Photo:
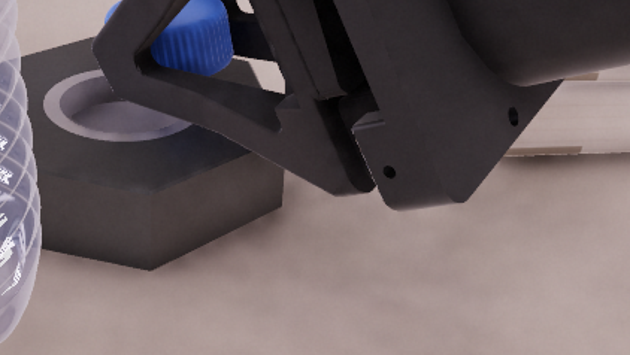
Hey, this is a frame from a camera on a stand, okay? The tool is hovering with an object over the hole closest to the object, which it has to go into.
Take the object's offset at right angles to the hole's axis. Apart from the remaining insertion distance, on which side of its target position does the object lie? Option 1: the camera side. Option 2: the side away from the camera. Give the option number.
2

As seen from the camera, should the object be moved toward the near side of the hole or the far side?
near

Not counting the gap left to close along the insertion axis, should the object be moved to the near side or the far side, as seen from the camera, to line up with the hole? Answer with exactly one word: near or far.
near

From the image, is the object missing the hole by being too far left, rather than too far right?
No

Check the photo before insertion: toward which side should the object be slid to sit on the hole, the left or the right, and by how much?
The left, 11.4 mm

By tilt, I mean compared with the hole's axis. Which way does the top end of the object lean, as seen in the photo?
Left

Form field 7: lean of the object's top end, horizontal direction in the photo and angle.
Left, 8.0°
